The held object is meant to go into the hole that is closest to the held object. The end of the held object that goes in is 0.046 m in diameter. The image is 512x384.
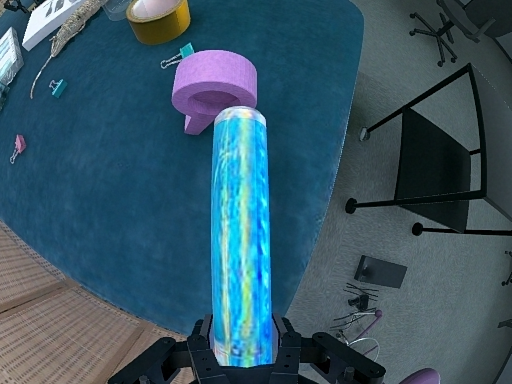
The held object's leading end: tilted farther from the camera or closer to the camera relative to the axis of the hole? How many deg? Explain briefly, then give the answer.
If it were straight, the held object would be seen about 66° from end-on
It's seen about 58° from end-on
Its back end leans 66 - 58 = 8° closer to the camera, so its leading end points farther from the camera
So: Farther, 8°
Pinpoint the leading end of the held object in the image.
[240, 118]
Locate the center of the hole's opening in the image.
[213, 104]
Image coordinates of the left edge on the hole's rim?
[187, 104]
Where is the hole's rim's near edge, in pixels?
[212, 90]
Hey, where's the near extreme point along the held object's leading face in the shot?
[242, 105]
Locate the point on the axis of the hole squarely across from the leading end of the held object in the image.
[212, 118]
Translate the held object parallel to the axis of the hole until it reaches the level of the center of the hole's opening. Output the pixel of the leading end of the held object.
[240, 104]
